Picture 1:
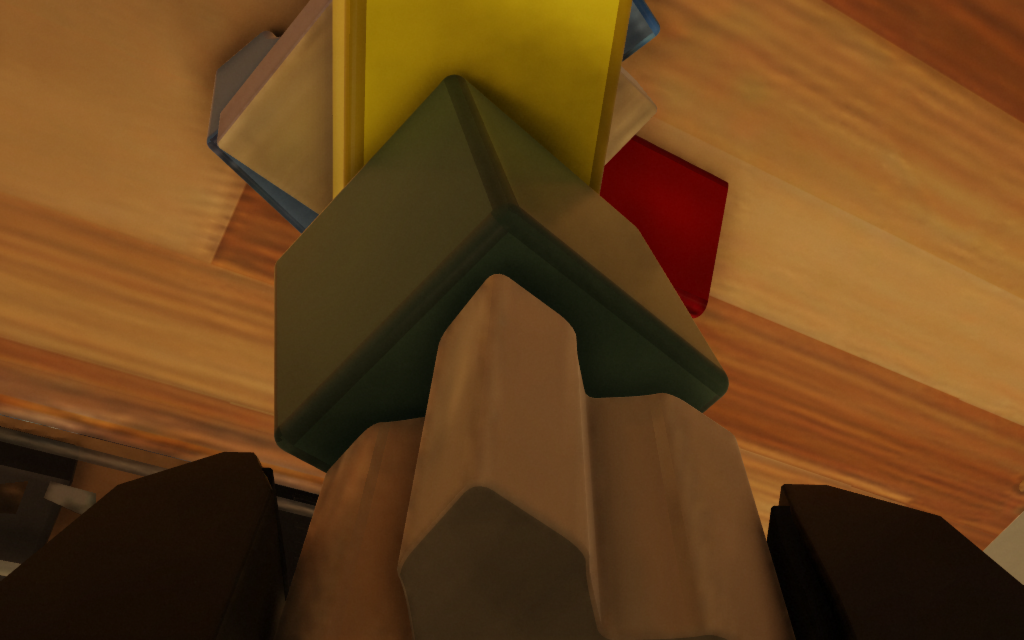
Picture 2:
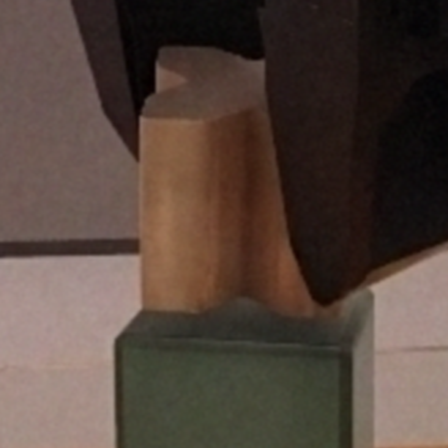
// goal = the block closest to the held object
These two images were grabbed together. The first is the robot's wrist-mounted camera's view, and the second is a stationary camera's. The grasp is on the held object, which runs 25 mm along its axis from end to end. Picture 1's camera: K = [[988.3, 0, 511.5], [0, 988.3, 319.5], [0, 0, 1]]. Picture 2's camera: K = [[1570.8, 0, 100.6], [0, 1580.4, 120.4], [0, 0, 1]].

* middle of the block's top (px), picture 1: (512, 419)
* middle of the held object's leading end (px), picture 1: (525, 458)
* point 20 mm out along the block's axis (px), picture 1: (566, 604)
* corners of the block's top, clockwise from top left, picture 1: (507, 205), (741, 391), (516, 580), (266, 450)
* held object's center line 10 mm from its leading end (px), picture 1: (523, 541)
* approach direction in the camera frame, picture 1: [-0.19, -0.56, 0.81]
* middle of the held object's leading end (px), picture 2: (247, 267)
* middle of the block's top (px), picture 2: (249, 308)
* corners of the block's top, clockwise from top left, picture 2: (163, 274), (375, 283), (352, 348), (110, 335)
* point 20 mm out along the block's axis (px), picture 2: (248, 152)
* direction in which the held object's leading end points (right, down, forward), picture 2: [0.02, 0.92, 0.39]
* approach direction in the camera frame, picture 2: [0.02, 0.99, 0.16]
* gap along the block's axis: 5 mm
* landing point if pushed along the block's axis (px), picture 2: (247, 308)
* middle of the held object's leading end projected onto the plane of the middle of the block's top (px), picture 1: (513, 417)

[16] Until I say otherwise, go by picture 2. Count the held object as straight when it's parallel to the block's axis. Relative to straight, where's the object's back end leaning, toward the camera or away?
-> It's leaning toward the camera.

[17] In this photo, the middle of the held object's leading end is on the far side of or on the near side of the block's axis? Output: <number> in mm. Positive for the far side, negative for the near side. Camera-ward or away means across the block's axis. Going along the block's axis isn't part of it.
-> 0

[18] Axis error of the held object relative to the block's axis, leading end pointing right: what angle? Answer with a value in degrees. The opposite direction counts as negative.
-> -2

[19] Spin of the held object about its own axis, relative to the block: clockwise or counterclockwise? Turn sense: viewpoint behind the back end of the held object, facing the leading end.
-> counterclockwise

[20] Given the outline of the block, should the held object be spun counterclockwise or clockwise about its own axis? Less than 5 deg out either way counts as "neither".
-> clockwise
